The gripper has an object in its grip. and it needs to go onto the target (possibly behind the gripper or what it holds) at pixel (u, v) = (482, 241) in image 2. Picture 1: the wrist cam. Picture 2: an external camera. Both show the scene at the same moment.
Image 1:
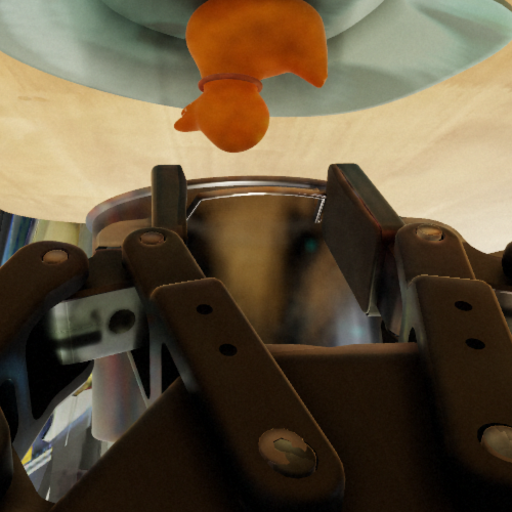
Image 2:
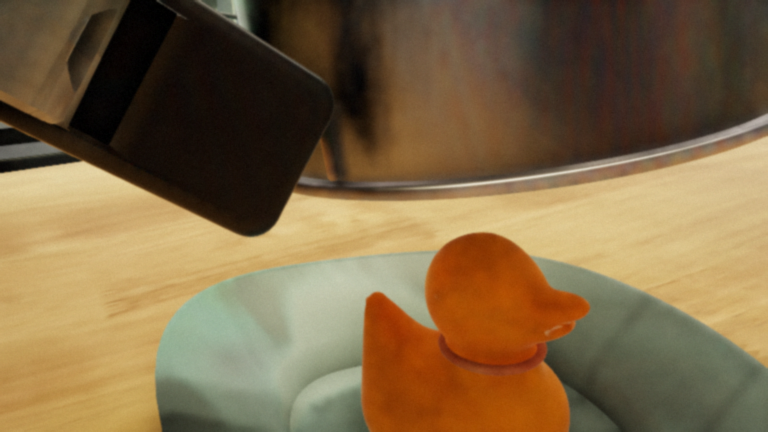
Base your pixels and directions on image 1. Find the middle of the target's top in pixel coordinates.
x=232, y=148
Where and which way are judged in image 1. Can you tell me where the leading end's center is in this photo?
x=227, y=218
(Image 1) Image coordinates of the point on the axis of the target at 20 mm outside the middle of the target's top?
x=228, y=206
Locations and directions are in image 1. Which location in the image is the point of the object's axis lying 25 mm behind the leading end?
x=232, y=293
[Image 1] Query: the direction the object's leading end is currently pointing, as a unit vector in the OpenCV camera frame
[-0.02, -0.95, 0.31]
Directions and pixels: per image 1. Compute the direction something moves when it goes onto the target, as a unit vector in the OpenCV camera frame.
[0.09, -0.98, 0.20]
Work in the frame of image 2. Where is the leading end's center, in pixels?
x=511, y=121
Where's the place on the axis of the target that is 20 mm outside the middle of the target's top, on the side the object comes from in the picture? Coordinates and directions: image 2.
x=485, y=142
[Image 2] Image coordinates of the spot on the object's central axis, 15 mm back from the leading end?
x=501, y=40
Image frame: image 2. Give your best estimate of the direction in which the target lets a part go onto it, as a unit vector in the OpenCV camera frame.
[0.03, 0.94, 0.35]
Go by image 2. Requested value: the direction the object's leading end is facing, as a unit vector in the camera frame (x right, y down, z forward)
[0.17, 0.94, 0.30]
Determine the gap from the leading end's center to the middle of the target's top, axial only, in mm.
23.0 mm
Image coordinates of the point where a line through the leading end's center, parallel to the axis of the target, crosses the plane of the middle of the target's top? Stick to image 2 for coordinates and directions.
x=506, y=234
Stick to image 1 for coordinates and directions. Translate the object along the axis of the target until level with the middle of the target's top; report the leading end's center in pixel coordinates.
x=232, y=152
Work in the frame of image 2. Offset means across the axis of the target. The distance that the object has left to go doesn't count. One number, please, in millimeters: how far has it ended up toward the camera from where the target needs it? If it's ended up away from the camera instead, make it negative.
-4.1 mm
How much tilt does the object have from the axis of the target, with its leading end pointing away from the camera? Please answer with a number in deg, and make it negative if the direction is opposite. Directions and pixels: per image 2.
-1.3
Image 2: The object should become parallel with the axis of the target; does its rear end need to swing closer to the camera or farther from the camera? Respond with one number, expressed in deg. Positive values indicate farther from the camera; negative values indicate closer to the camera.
-1.3
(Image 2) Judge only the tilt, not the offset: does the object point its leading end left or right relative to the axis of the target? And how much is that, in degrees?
Right, 8.6°
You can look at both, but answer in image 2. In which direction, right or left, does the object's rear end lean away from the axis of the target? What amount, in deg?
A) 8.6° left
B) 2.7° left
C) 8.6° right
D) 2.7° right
A
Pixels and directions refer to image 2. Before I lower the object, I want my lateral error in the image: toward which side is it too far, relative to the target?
The right.
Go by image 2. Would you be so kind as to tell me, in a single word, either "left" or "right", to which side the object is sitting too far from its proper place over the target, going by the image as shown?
right
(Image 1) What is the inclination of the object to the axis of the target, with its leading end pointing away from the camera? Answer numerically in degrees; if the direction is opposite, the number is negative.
5.5
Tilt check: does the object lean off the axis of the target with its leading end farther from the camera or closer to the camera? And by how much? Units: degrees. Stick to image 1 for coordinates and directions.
Farther, 5.5°
